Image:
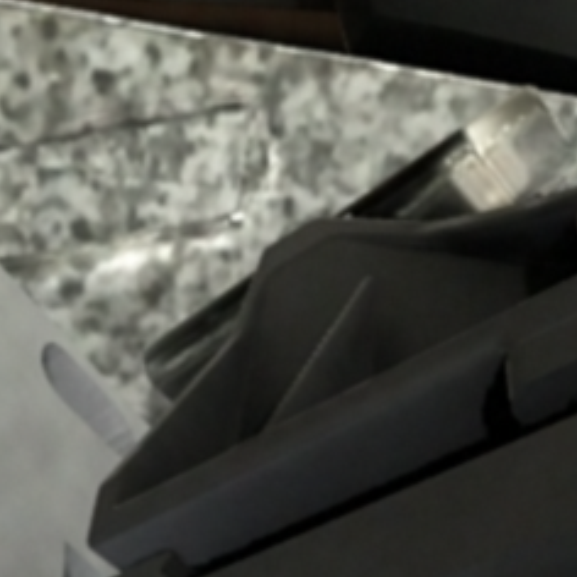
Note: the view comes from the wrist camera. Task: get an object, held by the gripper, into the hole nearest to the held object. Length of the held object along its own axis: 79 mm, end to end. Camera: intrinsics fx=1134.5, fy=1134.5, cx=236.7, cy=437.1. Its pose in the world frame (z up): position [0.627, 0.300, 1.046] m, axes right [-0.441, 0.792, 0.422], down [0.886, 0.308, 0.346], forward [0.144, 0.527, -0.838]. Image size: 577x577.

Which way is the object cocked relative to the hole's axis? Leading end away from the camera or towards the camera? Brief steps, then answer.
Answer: If it were straight, the object would be seen about 72° from end-on
It's seen about 66° from end-on
Its rear end leans 72 - 66 = 6° towards the camera, so its leading end points away from the camera
=> away
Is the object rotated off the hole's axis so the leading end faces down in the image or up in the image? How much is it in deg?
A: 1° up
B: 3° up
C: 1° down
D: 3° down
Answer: D
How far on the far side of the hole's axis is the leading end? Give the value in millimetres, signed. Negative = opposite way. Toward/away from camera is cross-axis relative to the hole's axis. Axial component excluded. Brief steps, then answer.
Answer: Leading end at (182, 397), hole at (91, 403)
Gap along the axis ≈ 13.1 mm
Pushed straight in, it lands at (124, 431)
Its miss has a component of 12.9 px away from the camera
Scale that way ≈ 1.99 px/mm
Offset = 12.9 / 1.99 = 6.5 mm
=> 6.5
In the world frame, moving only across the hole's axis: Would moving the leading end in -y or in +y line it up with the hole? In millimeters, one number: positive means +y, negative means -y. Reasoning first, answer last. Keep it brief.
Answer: Move down in the image ≈ -7.5 mm, along [0.54, 0.71, 0.45]
Move away from the camera ≈ -6.5 mm, along [-0.13, 0.60, -0.79]
y: -7.5 × 0.71 + -6.5 × 0.6 = -9.2 mm
=> -9.2
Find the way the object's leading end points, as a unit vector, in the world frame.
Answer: [0.84, -0.27, -0.48]
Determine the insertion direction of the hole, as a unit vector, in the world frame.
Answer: [0.83, -0.36, -0.42]
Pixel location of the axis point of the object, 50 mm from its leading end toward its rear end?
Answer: (412, 243)
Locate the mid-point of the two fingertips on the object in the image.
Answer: (339, 283)
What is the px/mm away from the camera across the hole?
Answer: 2.1
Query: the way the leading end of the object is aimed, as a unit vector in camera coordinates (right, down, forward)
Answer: [-0.78, 0.49, 0.38]
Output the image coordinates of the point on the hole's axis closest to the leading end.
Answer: (150, 366)
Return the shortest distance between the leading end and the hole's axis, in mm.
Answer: 9.9 mm
